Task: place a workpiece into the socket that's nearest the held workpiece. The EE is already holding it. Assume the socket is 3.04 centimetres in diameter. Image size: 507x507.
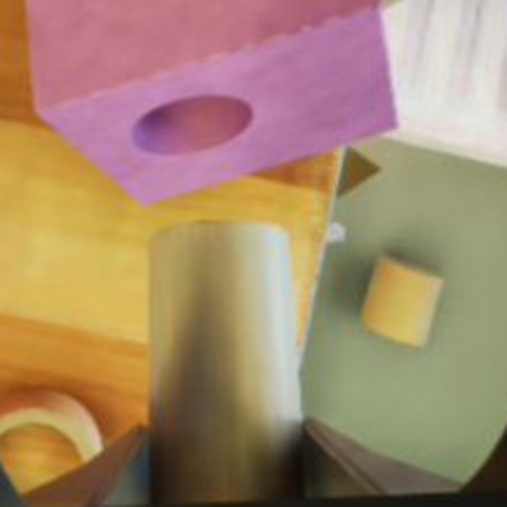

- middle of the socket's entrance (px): (192, 126)
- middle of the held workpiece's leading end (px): (218, 234)
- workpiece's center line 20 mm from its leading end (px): (221, 337)
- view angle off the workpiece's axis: 78°
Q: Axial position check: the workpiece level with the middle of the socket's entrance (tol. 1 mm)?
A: no
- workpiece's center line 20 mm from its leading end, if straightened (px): (238, 333)
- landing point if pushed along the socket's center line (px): (191, 103)
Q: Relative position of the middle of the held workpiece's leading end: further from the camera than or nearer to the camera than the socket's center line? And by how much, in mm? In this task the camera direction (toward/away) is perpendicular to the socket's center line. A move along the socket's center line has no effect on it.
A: 11.9 mm nearer
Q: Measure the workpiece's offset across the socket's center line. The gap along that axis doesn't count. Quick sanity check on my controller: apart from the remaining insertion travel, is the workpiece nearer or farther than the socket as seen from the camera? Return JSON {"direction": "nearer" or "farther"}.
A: {"direction": "nearer"}
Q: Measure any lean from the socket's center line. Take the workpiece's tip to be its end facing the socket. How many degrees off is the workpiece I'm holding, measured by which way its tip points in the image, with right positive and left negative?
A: 10°
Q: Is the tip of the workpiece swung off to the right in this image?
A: Yes.
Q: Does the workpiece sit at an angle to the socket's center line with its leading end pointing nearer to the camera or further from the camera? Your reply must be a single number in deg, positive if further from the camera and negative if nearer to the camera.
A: -6
